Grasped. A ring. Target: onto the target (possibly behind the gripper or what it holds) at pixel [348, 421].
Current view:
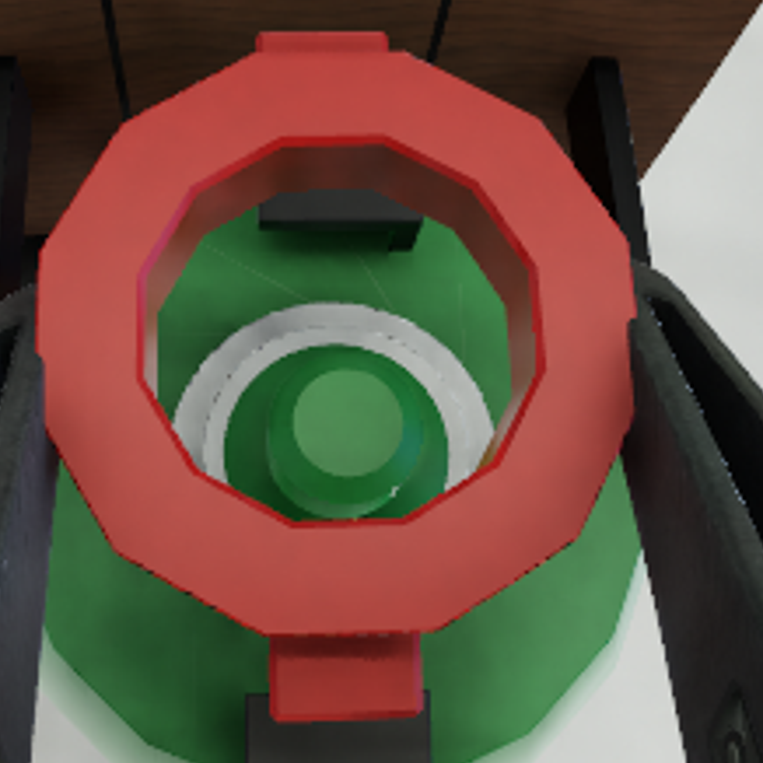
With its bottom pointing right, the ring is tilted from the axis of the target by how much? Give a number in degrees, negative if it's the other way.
0

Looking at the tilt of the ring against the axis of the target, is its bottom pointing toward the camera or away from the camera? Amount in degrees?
Away, 3°

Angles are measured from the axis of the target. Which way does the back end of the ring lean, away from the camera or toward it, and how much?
Toward the camera, 3 degrees.

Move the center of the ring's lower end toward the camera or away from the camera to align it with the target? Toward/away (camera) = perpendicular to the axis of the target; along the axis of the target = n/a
Toward

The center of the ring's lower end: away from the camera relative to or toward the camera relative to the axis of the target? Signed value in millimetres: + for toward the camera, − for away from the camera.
-2.1

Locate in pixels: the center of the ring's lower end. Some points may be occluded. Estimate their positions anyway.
(334, 356)

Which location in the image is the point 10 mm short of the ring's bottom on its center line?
(339, 332)

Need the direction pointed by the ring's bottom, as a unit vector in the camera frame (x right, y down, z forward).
[0.02, 0.27, 0.96]

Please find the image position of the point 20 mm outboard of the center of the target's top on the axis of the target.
(365, 376)

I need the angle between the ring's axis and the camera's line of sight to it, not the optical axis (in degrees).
15°

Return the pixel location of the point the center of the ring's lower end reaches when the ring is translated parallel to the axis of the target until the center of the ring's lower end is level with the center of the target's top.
(323, 397)

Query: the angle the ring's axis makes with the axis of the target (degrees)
3°

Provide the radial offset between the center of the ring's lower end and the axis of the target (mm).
4.5 mm
